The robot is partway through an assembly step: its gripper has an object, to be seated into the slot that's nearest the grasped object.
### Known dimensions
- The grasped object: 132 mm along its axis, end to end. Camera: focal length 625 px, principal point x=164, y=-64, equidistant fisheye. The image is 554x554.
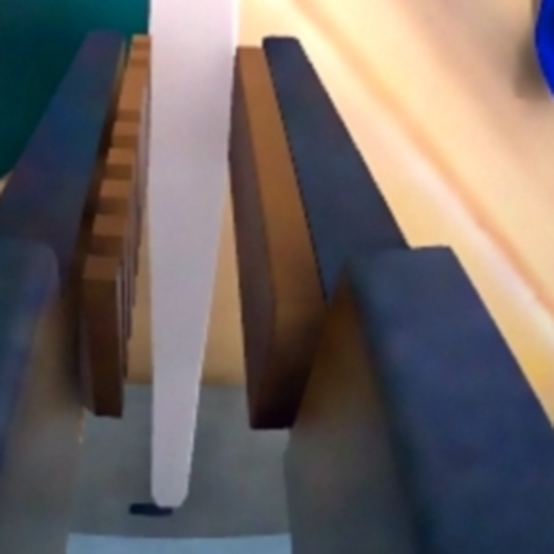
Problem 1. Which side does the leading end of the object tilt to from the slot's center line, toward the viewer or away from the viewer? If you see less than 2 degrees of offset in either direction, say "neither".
neither

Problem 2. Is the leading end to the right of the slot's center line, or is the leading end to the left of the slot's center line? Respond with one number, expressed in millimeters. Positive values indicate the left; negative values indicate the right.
-2.8
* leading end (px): x=168, y=502
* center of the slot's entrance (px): x=150, y=509
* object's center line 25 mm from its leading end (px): x=175, y=398
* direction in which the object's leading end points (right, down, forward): [-0.04, 1.00, -0.02]
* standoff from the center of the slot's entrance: 1.8 mm
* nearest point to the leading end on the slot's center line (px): x=150, y=503
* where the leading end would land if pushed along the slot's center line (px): x=168, y=509
